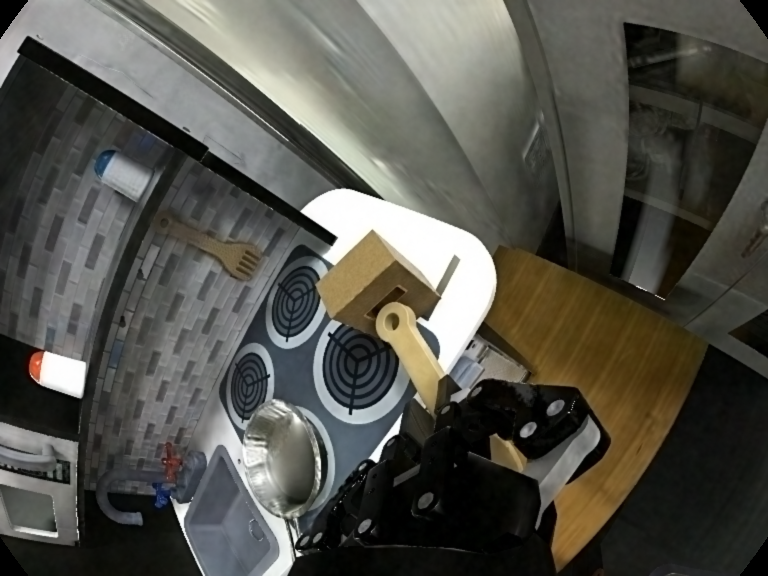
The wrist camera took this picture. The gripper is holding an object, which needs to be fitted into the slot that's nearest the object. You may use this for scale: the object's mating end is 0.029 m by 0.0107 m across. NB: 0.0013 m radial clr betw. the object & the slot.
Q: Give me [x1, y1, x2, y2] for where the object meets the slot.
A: [310, 280, 480, 450]
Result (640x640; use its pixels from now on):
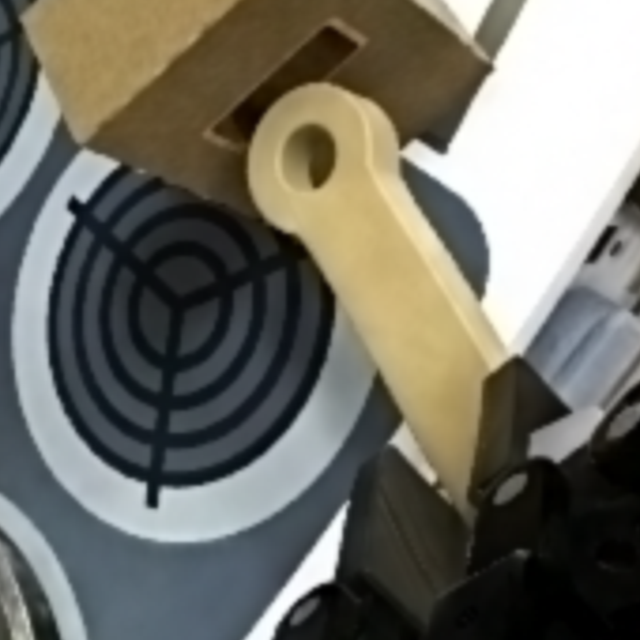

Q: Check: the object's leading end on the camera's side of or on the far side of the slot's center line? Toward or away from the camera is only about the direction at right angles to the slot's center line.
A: far side

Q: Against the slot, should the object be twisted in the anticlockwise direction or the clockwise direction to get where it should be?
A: clockwise

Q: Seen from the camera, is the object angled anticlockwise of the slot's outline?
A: Yes

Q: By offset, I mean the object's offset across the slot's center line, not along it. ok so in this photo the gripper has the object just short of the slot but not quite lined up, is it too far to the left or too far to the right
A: too far to the left

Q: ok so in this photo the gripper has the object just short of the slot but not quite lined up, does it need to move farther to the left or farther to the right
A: farther to the right

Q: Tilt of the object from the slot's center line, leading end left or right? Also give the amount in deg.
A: right, 1°

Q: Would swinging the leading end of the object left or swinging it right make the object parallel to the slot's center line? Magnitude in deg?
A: left, 1°
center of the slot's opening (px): (285, 87)
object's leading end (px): (288, 108)
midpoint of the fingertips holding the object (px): (482, 452)
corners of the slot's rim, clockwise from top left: (207, 129), (327, 22), (361, 46), (245, 148)
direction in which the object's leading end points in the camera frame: [-0.42, -0.67, 0.62]
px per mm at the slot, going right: 5.2
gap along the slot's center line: 0.21 cm
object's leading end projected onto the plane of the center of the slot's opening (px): (283, 101)
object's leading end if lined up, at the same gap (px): (290, 95)
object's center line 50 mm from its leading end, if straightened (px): (414, 311)
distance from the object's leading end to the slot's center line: 0.39 cm
